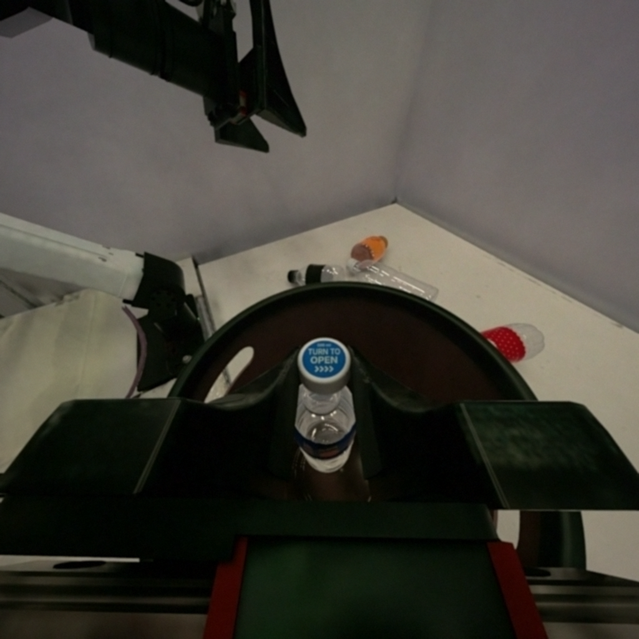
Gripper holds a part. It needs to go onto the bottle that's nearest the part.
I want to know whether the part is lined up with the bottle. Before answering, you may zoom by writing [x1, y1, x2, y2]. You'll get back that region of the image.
[260, 310, 380, 430]
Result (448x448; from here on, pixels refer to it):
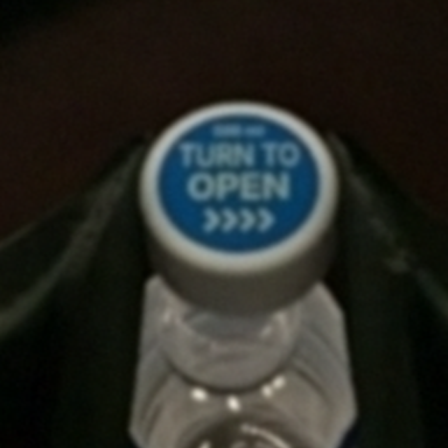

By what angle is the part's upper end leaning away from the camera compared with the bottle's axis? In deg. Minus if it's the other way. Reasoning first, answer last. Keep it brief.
Bottom at (240, 228)
10 mm back along its center line: (239, 196)
If it were straight, that would be at (238, 198)
The difference has a component of 1.8 px farther from the camera
At about 5.71 px/mm, that's 1.8 / 5.71 = 0.3 mm
Its upper end leans asin(0.3 / 10) = 2° that way, so its bottom points closer to the camera
Final answer: 2

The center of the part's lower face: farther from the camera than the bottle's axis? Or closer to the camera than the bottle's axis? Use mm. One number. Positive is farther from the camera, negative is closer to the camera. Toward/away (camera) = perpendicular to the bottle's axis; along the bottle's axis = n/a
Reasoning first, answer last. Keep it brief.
Bottom at (240, 228), bottle at (225, 284)
Gap along the axis ≈ 30.1 mm
Pushed straight on, it lands at (246, 303)
Its miss has a component of 20.8 px closer to the camera
Scale that way ≈ 4.98 px/mm
Offset = 20.8 / 4.98 = 4.2 mm
Final answer: -4.2
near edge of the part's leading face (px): (250, 319)
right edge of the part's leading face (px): (335, 219)
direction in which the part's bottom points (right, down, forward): [0.04, 0.67, 0.74]
